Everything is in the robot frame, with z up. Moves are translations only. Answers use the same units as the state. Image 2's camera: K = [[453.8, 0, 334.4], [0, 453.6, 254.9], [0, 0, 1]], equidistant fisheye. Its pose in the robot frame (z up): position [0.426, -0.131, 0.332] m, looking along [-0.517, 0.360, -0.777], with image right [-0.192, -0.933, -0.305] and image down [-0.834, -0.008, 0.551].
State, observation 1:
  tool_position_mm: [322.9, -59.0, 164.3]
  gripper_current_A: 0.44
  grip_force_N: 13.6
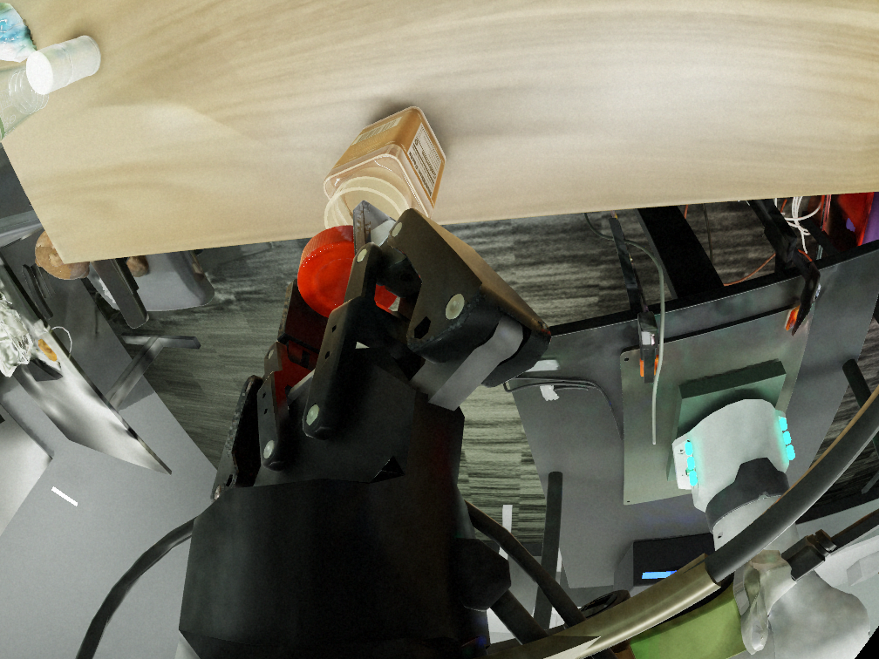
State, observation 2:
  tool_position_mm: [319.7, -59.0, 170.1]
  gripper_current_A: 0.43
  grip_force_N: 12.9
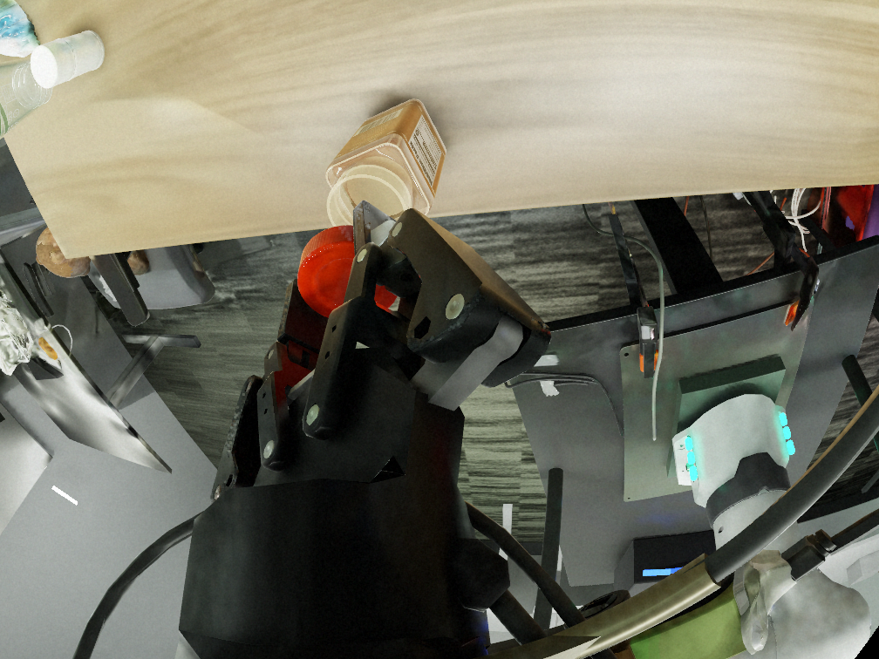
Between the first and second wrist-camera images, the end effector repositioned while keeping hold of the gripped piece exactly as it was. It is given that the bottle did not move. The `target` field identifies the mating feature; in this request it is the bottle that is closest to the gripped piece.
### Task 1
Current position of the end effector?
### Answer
[319.7, -59.0, 170.1]
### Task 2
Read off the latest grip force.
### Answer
12.9 N
